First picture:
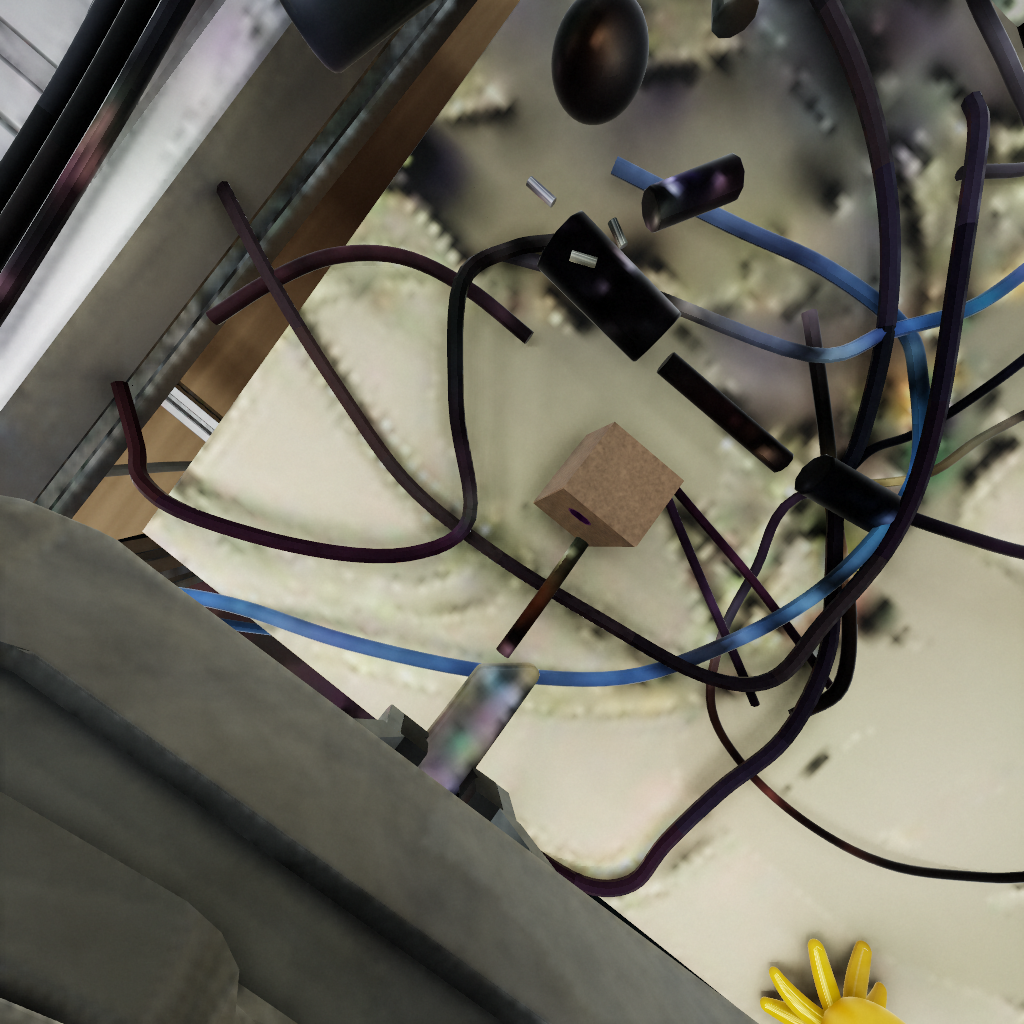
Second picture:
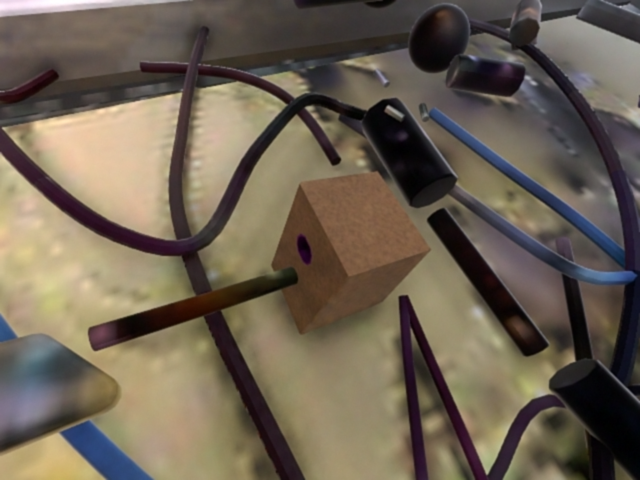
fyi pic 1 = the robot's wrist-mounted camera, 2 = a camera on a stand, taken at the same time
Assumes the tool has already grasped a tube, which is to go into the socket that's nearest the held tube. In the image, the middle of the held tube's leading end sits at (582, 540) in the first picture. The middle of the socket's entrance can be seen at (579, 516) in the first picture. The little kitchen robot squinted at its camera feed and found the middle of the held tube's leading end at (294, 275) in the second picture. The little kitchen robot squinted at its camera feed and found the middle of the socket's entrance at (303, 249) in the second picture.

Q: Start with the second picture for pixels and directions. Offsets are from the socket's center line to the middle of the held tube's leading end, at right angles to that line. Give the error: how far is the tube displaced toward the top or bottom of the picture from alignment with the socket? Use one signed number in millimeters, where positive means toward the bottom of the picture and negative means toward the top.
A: +6.2 mm
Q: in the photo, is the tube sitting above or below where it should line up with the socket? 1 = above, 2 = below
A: 2
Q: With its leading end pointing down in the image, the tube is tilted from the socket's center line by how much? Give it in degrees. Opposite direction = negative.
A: 0
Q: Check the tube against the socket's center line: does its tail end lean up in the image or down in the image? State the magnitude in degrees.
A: 0°
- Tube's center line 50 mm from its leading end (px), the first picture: (491, 662)
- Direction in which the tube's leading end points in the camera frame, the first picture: [0.62, -0.77, 0.16]
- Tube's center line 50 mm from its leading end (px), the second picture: (64, 342)
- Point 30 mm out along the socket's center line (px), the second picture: (193, 277)
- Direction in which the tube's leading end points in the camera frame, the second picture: [0.86, -0.21, 0.47]
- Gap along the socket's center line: 5.4 mm
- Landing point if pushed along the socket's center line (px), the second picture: (311, 270)
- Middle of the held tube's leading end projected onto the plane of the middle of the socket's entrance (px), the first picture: (592, 528)
